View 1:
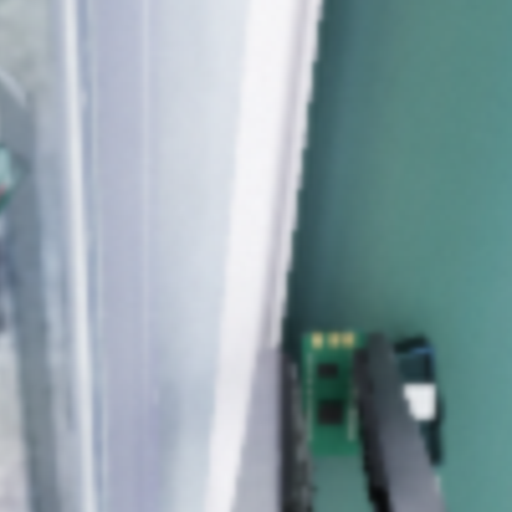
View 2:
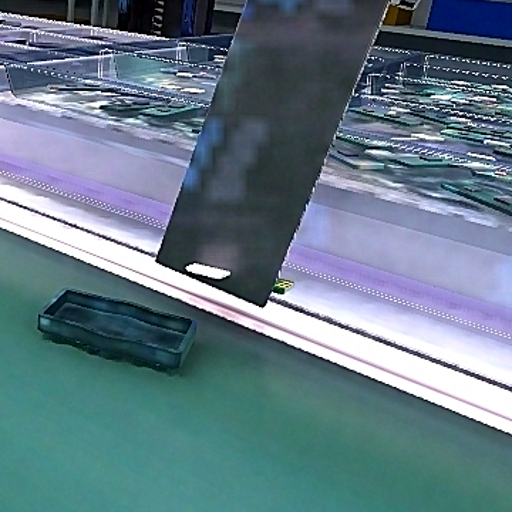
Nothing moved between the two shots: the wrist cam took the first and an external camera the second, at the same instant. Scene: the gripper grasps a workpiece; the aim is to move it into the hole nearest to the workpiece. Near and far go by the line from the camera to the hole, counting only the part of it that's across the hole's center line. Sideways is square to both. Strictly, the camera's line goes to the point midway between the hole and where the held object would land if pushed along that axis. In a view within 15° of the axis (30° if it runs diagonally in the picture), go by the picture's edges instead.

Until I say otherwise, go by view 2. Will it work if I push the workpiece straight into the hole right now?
No. Tilt the workpiece's tail end 3° to the left and 13° nearer to the camera, pivoting on its leading end. Move the workpiece 22.9 mm to the left and 11.0 mm nearer to the camera. Then slide it straight in.

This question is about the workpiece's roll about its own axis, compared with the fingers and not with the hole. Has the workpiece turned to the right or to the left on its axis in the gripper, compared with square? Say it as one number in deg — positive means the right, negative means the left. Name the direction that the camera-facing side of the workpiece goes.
-9
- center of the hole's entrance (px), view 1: (404, 418)
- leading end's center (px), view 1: (331, 393)
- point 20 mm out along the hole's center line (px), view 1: (442, 485)
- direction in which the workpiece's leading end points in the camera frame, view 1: [-0.05, -0.58, 0.81]
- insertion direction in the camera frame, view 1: [-0.28, -0.53, 0.80]
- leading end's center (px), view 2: (227, 274)
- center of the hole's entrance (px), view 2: (118, 318)
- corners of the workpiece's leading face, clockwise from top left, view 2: (161, 261), (179, 256), (294, 287), (282, 295)
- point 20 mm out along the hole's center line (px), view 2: (126, 235)
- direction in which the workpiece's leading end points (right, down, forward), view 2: [-0.17, 0.98, 0.14]
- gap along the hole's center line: 9.1 mm
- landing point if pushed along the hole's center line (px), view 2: (221, 309)
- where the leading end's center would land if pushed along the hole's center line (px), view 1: (316, 364)

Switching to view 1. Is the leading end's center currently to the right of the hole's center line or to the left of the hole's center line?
left

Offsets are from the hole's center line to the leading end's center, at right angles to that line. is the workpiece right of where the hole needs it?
no
